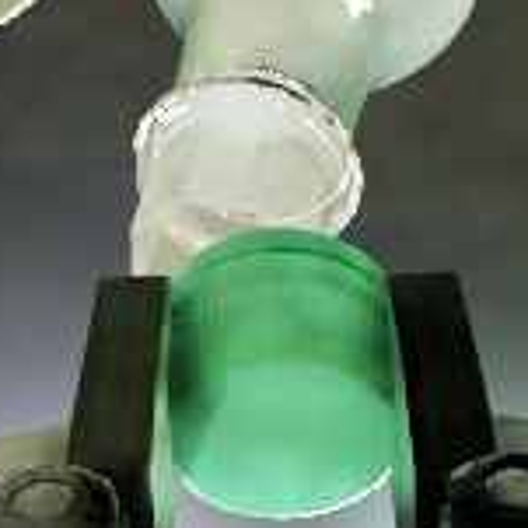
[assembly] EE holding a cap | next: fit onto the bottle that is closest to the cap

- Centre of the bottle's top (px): [219, 267]
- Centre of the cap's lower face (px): [280, 316]
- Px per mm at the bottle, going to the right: 9.2
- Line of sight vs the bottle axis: 43°
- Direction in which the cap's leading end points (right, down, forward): [-0.01, -0.66, 0.75]
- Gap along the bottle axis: 5 mm
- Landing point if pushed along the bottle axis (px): [287, 285]
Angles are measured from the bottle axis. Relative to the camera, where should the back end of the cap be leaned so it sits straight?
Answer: Away from the camera
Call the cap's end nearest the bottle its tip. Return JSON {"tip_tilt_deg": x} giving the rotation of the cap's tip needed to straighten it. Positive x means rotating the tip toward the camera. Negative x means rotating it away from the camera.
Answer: {"tip_tilt_deg": 3}
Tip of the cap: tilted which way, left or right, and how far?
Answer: 10° to the left
